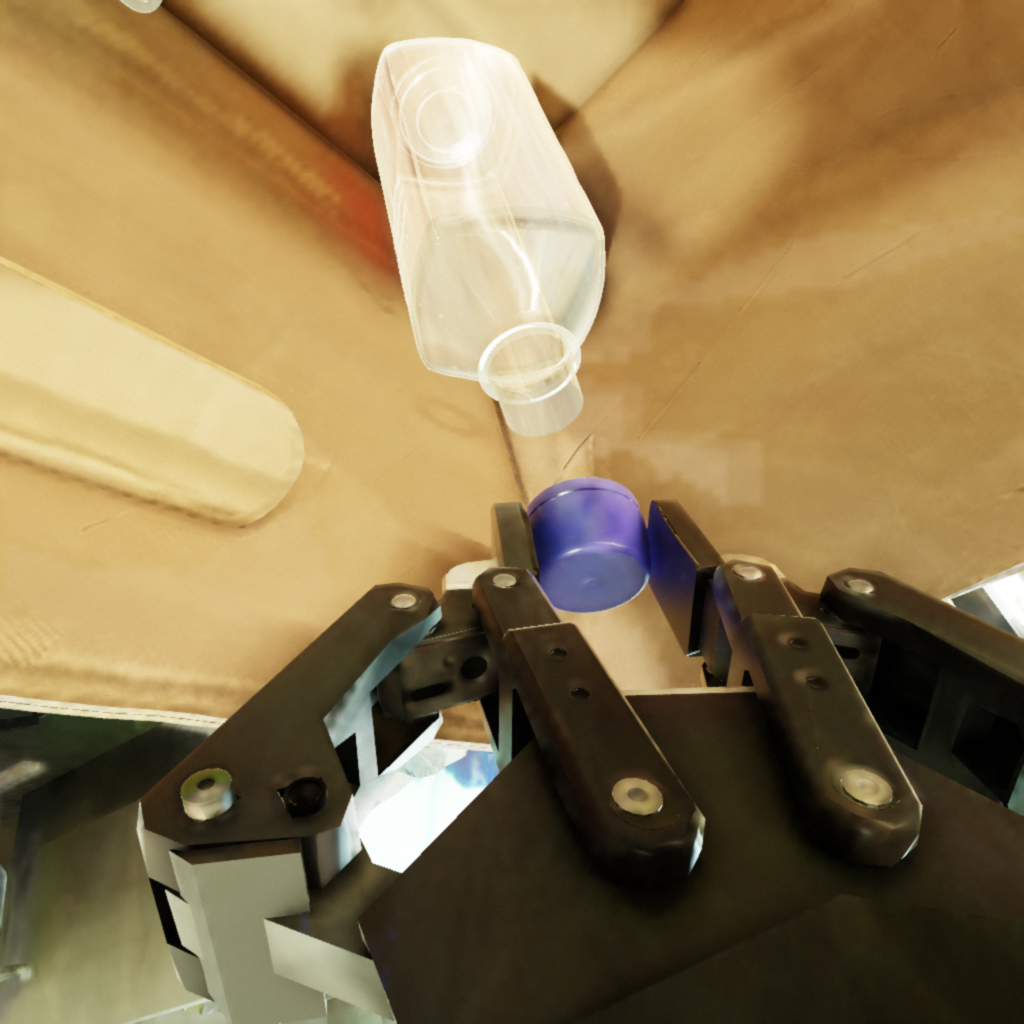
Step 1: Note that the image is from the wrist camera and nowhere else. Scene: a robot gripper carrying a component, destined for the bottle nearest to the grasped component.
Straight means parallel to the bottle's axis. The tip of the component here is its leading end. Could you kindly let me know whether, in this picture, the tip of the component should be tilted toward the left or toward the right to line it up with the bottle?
The tip should be tilted toward the left.
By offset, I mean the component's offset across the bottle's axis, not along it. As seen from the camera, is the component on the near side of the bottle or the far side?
far
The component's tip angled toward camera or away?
away
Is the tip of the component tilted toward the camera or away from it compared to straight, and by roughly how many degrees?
Away from the camera, 9°
